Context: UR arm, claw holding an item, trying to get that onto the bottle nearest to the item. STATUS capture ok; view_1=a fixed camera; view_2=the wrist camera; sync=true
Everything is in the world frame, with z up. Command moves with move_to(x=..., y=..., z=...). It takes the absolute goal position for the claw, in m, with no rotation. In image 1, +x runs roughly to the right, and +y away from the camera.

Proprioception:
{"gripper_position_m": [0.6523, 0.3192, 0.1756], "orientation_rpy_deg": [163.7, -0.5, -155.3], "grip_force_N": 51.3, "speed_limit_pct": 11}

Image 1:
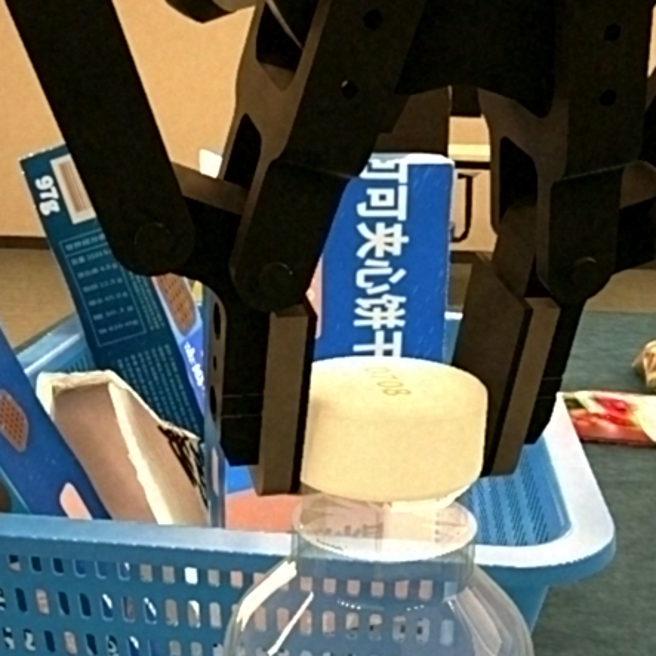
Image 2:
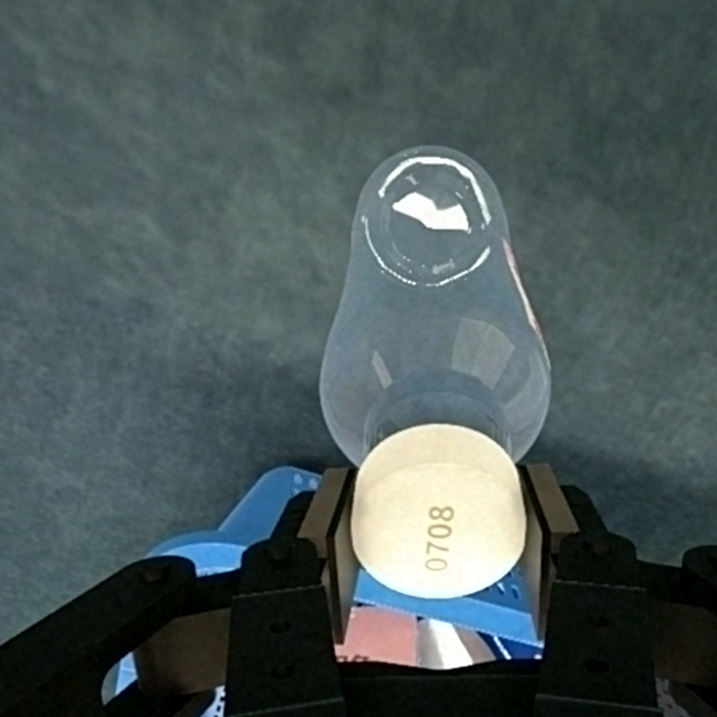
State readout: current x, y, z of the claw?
[0.6523, 0.3192, 0.1756]
